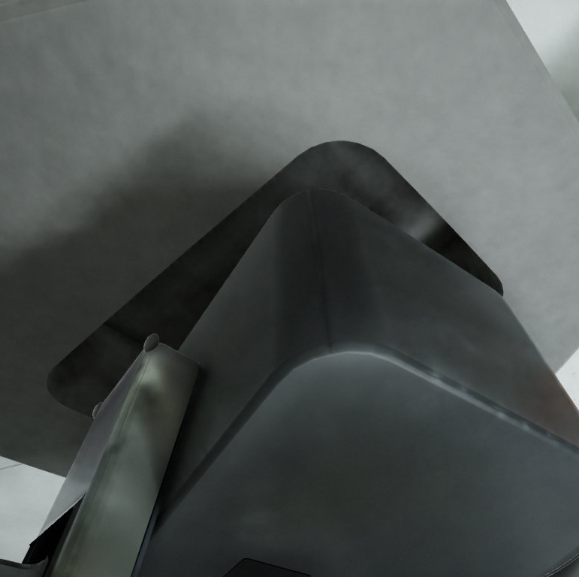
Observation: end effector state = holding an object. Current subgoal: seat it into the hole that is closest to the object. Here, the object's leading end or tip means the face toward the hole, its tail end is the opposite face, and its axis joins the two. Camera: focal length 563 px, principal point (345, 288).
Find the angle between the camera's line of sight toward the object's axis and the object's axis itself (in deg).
42 deg
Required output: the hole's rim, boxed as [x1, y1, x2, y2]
[24, 113, 520, 475]
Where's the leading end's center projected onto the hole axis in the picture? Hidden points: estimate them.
(274, 381)
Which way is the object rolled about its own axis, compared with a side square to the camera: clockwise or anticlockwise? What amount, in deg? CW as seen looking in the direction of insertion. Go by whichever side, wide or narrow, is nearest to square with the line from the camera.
clockwise, 36 deg
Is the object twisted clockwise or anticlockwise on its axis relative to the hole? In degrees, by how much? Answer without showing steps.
anticlockwise, 12 deg
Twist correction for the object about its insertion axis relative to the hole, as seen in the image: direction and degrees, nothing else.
clockwise 12°
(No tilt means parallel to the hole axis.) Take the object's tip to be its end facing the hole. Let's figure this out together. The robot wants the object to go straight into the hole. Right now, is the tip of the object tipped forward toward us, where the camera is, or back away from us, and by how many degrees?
Back away from us, 12 degrees.
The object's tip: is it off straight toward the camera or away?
Away, by 12°.
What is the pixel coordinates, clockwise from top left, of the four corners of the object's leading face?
(304, 164), (526, 309), (293, 549), (86, 480)
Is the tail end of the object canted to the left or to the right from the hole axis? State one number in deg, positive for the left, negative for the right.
+1
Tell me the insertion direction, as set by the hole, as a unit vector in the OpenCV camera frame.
[-0.13, -0.68, 0.73]
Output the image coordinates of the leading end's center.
(297, 398)
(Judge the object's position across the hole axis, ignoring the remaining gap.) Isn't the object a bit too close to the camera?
No
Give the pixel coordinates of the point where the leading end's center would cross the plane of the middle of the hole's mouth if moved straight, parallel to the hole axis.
(294, 363)
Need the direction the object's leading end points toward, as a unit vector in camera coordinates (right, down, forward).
[-0.11, -0.51, 0.85]
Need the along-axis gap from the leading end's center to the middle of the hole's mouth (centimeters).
0.85 cm
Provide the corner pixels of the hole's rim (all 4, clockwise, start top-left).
(24, 390), (344, 113), (520, 300), (233, 475)
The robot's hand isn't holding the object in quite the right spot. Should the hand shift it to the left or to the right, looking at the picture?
It should shift it to the left.
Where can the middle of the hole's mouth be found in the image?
(273, 345)
